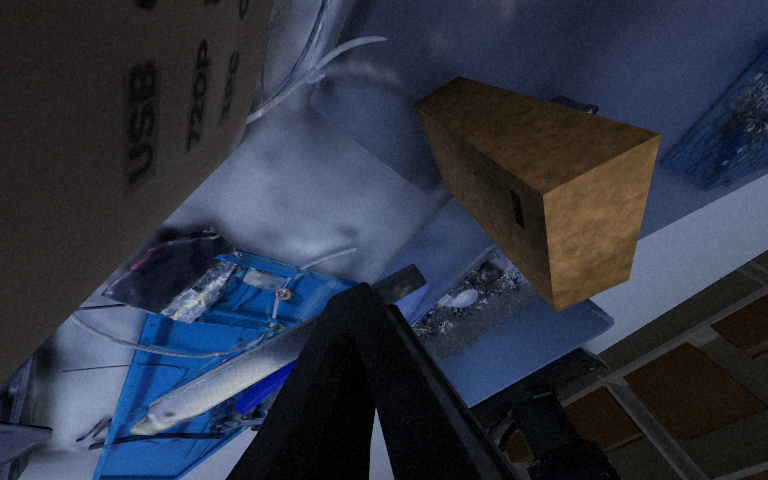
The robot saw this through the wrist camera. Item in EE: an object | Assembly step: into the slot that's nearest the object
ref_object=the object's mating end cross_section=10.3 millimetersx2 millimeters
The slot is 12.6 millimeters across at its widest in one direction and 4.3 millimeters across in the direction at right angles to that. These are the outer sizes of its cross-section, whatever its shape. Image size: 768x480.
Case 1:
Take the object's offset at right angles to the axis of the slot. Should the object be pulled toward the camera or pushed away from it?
pulled
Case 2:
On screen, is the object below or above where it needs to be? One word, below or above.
below
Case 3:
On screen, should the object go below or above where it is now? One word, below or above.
above
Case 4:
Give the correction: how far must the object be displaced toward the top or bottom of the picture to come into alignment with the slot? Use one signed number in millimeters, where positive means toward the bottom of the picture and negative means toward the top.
-3.2 mm
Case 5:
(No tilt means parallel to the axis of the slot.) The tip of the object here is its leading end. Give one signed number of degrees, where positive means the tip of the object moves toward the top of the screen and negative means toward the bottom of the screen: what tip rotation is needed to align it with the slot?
-2
